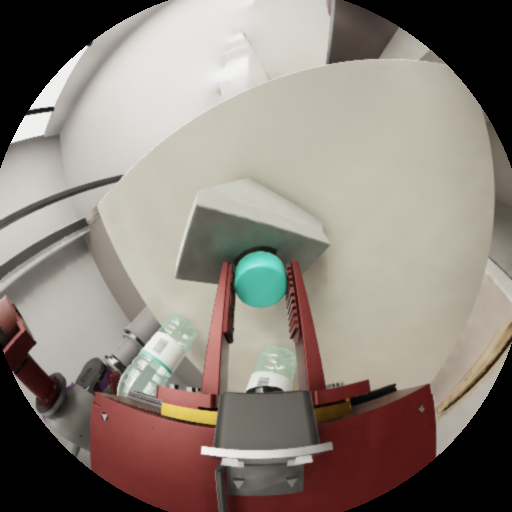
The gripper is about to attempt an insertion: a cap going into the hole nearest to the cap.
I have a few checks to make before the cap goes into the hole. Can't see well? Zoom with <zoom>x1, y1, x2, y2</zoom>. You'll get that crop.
<zoom>200, 230, 300, 330</zoom>
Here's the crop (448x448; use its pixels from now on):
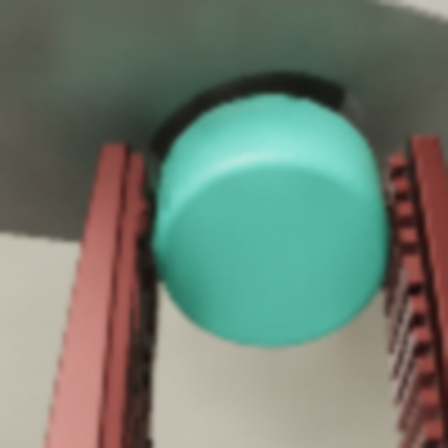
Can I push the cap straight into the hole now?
Not yet. Tilt the cap's rear end 6.6 degrees right and 25.2 degrees away from the camera, pivoting on its leading end. Then push it straight in.
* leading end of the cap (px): (269, 196)
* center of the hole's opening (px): (257, 153)
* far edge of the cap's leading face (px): (289, 283)
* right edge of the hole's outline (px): (364, 121)
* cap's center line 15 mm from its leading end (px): (273, 253)
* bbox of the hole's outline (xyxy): [145, 71, 364, 219]
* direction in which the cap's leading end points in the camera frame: [-0.01, -0.42, 0.91]
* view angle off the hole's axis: 52.0 degrees
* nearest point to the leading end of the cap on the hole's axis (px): (270, 198)
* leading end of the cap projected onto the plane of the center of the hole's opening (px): (256, 151)
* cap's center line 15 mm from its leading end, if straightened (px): (294, 280)
